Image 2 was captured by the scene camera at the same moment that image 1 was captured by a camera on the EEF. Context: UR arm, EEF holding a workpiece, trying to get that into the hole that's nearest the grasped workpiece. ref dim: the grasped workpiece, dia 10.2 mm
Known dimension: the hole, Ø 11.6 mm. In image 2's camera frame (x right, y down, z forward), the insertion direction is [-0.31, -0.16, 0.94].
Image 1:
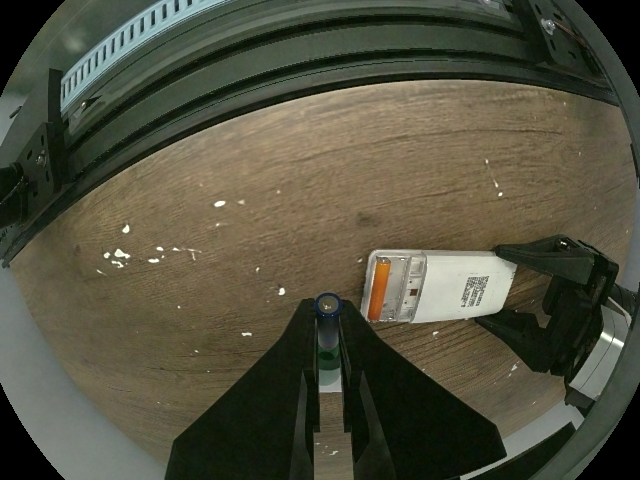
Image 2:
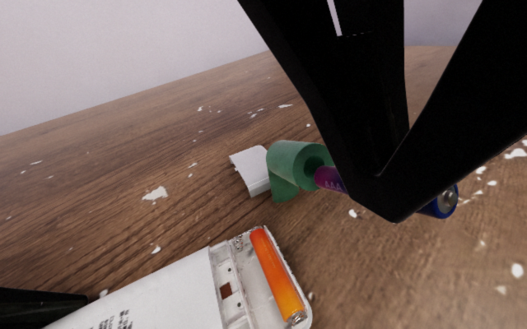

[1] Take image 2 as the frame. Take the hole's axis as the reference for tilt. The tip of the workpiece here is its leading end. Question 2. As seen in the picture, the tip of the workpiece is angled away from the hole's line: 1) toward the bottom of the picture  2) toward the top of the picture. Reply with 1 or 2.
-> 1
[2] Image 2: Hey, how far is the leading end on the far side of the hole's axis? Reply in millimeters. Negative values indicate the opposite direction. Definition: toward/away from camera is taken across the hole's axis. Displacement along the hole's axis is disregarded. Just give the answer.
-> +2
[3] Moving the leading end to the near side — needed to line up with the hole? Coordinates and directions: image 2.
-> yes
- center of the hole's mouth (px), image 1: (327, 350)
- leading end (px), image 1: (328, 340)
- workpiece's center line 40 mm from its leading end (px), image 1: (328, 308)
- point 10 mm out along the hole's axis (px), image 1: (328, 343)
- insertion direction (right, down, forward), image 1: [-0.04, 0.73, 0.68]
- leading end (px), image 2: (322, 176)
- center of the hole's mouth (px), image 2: (314, 167)
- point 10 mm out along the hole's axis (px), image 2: (327, 171)
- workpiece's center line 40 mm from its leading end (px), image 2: (428, 194)
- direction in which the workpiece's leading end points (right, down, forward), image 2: [-0.35, -0.05, 0.94]
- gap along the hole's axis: 5 mm
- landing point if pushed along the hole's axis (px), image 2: (315, 174)
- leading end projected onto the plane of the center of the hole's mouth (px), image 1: (327, 344)
